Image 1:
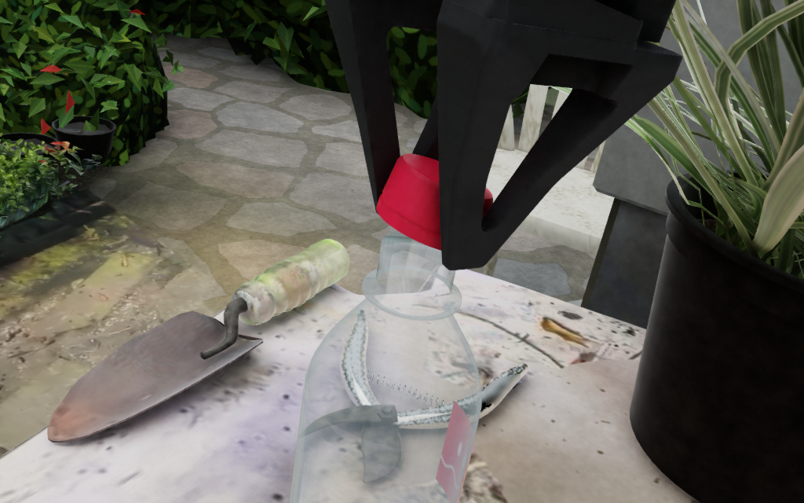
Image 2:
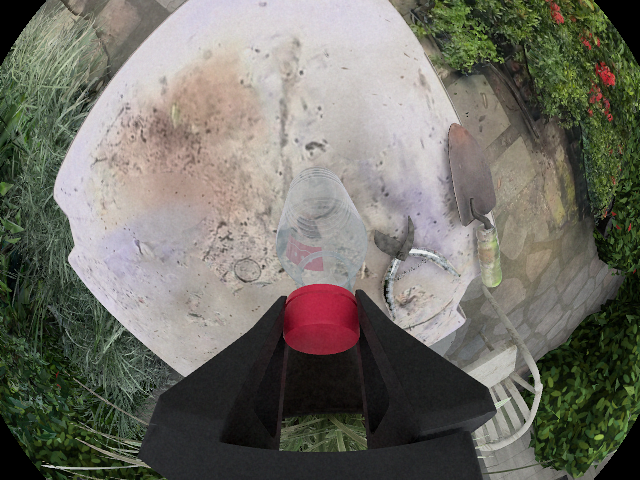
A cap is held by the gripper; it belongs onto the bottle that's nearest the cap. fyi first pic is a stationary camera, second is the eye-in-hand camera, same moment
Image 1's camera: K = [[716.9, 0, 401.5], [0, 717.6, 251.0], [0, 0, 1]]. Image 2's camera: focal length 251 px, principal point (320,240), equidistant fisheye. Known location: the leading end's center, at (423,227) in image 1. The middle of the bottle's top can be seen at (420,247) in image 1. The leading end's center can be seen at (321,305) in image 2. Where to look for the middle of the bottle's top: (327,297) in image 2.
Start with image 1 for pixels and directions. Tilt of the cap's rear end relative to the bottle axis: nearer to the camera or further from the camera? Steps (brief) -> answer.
If it were straight, the cap would be seen about 66° from end-on
It's seen about 74° from end-on
Its rear end leans 74 - 66 = 8° further from the camera, so its leading end points nearer to the camera
Answer: further

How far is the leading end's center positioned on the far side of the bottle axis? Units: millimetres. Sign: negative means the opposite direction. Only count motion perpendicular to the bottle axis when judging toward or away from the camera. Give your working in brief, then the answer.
Image 1: leading end at (423,227), bottle at (420,247)
Image 2: leading end at (321,305), bottle at (327,297)
Let g be the gap along the axis, d the offset away from image 1's camera, and s the offset to the right in image 1
s ≈ -0.2 mm
In image 1 it looks 6.2 mm out along the axis: 0.9 g + 0.43 d = 6.2
In image 2 it looks -3.0 mm across the axis (right is positive): 0.73 d - 0.68 s = -3.0
Solving: g = 8.9 mm, d = -4.3 mm
Answer: -4.3

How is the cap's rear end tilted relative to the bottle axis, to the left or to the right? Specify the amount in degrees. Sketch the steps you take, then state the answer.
Leading end at (423,227)
10 mm back along its center line: (437,198)
If it were straight, that would be at (429,197)
The difference has a component of 7.9 px to the right
At about 3.32 px/mm, that's 7.9 / 3.32 = 2.4 mm
Its rear end leans asin(2.4 / 10) = 14° that way, so its leading end points to the left
Answer: right, 14°
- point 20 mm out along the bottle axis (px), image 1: (431,189)
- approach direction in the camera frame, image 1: [-0.16, 0.88, 0.44]
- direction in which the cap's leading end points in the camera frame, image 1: [-0.40, 0.86, 0.32]
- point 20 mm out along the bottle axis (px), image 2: (330,327)
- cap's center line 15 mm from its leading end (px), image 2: (321,335)
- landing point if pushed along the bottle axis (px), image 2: (320,293)
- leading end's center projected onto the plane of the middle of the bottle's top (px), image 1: (419,252)

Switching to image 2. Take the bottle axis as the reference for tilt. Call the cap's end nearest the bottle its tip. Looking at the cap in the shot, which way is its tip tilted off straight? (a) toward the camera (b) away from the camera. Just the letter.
a

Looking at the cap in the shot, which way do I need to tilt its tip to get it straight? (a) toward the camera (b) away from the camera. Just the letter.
b
